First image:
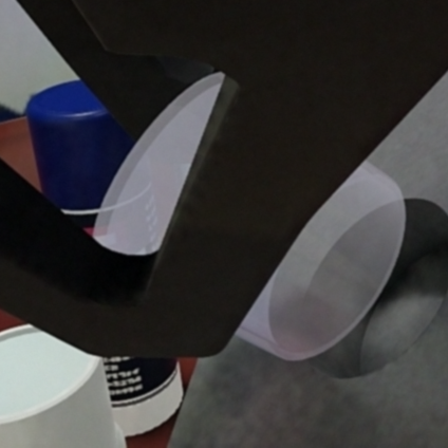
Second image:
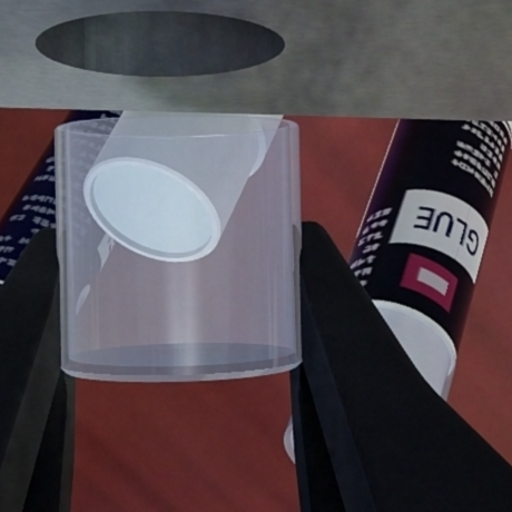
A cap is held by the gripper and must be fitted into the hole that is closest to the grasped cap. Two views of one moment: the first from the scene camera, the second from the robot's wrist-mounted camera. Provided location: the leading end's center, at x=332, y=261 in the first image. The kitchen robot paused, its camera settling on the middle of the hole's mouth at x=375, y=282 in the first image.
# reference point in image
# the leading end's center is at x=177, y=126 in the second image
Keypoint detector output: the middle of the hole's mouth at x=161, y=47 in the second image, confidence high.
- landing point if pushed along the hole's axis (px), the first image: x=374, y=293
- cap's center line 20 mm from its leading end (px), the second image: x=181, y=320
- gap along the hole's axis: 8.4 mm
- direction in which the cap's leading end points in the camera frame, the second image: [-0.02, -1.00, 0.01]
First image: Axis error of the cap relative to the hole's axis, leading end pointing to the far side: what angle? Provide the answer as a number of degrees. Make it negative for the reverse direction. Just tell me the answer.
-4.1
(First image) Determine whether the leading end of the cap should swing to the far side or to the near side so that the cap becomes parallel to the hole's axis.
far side
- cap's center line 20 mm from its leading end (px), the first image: x=201, y=184
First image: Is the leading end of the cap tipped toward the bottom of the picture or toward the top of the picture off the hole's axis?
up
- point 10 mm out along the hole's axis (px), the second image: x=161, y=141
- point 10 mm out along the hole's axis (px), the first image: x=325, y=244
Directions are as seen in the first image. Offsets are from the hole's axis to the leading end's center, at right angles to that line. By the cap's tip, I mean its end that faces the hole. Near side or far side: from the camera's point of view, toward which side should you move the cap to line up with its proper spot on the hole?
Far side
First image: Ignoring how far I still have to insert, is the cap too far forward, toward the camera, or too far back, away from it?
It's too far forward.
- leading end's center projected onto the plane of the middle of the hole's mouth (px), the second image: x=176, y=47
